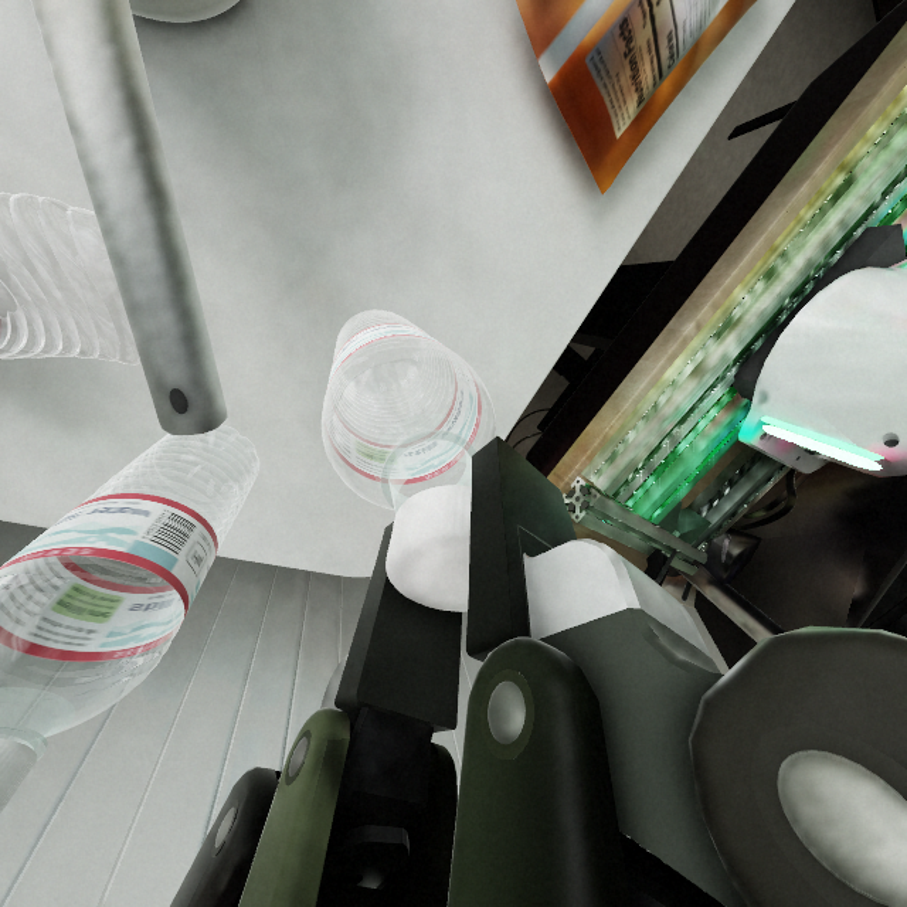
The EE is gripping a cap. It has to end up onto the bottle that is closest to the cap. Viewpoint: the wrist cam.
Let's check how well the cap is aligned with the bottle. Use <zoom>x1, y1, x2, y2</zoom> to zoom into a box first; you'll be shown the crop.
<zoom>310, 390, 560, 640</zoom>
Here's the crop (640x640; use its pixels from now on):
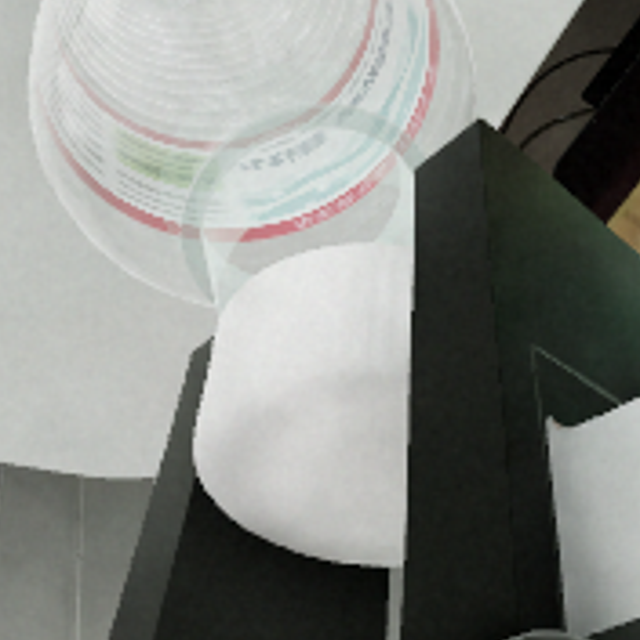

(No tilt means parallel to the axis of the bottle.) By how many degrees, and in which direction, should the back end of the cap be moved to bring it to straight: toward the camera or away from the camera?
3.2°, toward the camera

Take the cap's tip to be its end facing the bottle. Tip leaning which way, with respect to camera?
Toward the camera.

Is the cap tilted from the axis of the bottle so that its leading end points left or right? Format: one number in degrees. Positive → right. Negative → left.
20.5

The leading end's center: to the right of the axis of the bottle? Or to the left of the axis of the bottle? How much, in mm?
0.6 mm right

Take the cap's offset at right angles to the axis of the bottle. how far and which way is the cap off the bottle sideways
0.6 mm right
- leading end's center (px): (377, 361)
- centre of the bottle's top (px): (315, 227)
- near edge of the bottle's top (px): (269, 119)
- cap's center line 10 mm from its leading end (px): (372, 469)
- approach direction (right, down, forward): [-0.27, -0.47, 0.84]
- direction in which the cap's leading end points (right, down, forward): [0.05, -0.61, 0.79]

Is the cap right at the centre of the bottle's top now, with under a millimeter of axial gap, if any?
no
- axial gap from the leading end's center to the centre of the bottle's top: 22.1 mm
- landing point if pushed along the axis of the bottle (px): (319, 223)
